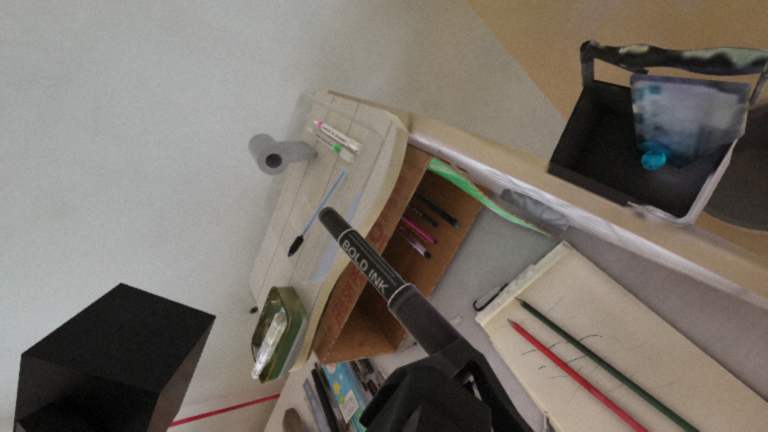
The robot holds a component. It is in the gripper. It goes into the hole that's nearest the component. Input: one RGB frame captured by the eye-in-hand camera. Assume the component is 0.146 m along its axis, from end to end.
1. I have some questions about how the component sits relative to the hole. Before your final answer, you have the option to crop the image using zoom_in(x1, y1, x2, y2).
zoom_in(240, 80, 420, 260)
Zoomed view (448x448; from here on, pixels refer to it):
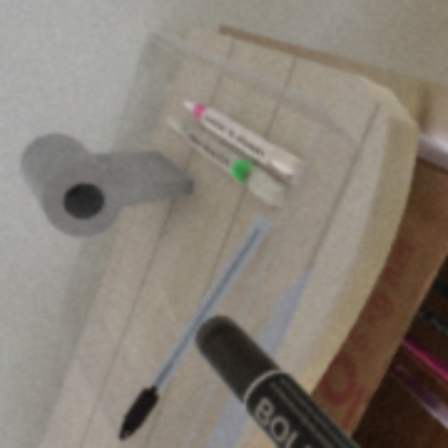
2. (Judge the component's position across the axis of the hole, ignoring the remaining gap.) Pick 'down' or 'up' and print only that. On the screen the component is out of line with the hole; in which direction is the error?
up
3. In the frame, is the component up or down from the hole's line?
It's up from the line in the frame.
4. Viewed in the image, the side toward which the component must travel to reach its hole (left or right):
Left
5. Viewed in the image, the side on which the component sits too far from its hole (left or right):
Right
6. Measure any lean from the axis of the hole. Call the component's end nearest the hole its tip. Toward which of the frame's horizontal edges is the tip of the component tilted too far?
Toward the top edge
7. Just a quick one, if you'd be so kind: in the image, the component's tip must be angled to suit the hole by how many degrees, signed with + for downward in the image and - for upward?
+9°
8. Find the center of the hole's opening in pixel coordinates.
[84, 201]
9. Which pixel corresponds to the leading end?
[212, 330]
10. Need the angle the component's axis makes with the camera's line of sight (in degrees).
47
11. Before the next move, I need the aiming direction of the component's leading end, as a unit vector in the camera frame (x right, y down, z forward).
[-0.61, -0.55, 0.56]
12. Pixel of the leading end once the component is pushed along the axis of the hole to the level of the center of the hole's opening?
[87, 183]
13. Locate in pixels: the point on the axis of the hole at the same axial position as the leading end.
[205, 354]
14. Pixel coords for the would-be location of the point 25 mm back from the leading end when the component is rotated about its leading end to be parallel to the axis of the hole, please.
[245, 369]
